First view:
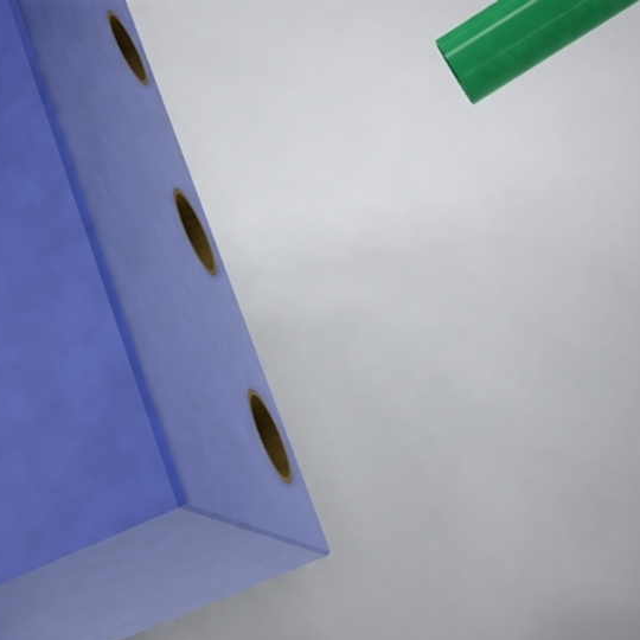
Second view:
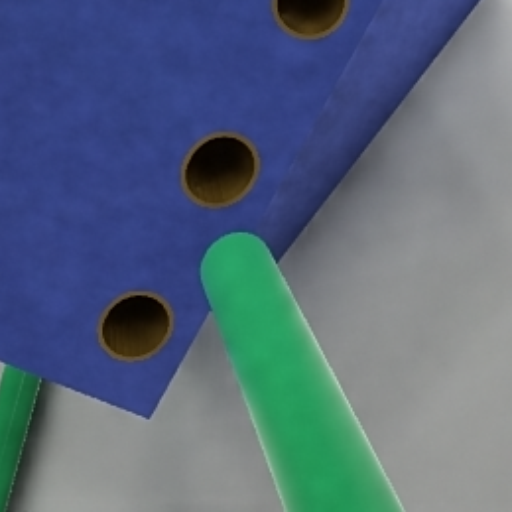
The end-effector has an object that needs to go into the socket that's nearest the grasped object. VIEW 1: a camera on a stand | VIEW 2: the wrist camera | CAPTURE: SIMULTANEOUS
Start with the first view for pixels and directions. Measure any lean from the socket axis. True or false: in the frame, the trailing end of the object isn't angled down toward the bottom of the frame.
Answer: True
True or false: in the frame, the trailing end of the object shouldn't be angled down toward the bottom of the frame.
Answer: False
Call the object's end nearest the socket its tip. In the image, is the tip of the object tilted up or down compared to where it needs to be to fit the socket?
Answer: down
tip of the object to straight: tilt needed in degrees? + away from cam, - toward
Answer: +2.4°
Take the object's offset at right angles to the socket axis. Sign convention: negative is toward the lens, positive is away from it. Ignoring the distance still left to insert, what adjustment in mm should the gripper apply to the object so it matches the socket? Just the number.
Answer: 2
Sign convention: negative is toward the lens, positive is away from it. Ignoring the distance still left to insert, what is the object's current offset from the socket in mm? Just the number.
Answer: -2
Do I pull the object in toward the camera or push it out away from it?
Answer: Push it out away from the camera, 2 mm.
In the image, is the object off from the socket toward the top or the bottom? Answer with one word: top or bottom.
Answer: top
